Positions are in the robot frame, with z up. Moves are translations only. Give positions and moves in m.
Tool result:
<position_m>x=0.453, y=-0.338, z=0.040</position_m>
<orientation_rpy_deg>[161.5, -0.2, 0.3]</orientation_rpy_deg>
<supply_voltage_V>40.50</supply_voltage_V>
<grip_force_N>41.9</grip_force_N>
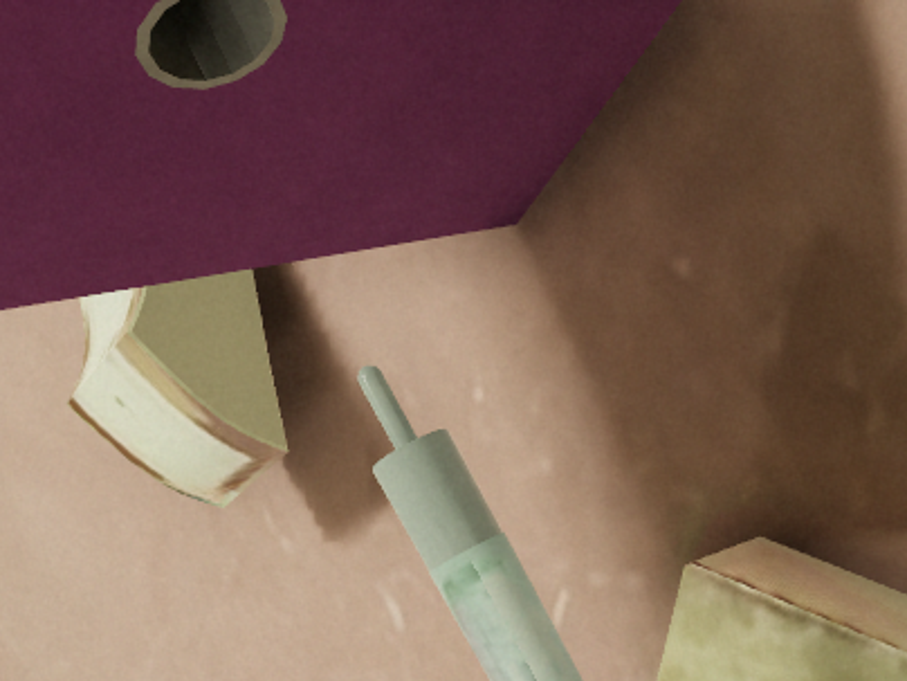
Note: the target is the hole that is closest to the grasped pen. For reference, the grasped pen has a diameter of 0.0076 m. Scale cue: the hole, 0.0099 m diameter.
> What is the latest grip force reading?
41.9 N
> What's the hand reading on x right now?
0.453
